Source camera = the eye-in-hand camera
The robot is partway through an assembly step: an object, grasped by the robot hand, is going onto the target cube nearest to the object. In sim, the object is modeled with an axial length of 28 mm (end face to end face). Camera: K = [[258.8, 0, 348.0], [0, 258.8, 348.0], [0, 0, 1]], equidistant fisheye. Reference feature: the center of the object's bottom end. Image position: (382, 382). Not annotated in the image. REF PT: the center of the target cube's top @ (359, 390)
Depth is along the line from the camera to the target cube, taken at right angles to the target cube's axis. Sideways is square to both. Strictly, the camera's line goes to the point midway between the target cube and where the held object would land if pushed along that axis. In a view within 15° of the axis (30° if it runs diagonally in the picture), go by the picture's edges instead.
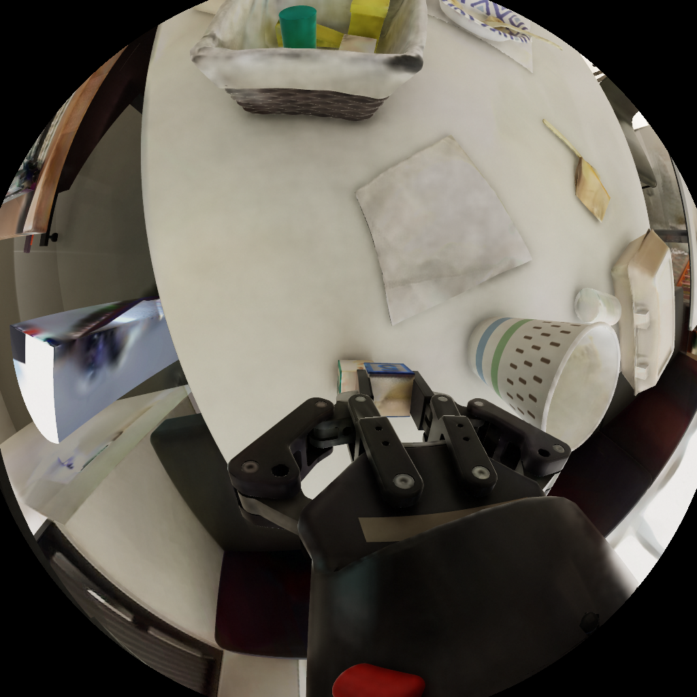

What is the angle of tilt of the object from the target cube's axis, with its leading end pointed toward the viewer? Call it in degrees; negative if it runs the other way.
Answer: -7
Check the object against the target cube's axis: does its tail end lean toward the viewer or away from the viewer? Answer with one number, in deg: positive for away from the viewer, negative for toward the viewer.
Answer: -7
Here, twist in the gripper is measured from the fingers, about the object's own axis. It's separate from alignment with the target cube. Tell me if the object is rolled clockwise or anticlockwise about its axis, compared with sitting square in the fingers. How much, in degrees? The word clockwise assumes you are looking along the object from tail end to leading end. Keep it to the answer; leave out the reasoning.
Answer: 0°
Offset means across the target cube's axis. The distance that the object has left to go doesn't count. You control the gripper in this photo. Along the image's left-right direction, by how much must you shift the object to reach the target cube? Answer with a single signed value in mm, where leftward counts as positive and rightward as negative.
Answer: +17.2 mm
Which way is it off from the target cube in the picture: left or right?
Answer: Right
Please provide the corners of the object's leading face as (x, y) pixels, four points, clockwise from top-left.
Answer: (363, 362), (403, 363), (400, 401), (361, 401)
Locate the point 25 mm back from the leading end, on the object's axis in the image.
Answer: (389, 394)
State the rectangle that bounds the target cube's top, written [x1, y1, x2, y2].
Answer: [338, 371, 380, 408]
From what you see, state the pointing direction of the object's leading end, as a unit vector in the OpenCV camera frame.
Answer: [-0.04, -0.15, 0.99]
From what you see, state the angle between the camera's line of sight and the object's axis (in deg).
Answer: 19°
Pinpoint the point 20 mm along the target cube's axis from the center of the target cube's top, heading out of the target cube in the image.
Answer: (363, 402)
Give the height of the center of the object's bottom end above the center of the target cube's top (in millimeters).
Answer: 4.3 mm
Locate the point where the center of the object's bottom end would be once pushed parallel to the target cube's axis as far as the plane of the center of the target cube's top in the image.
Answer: (381, 380)
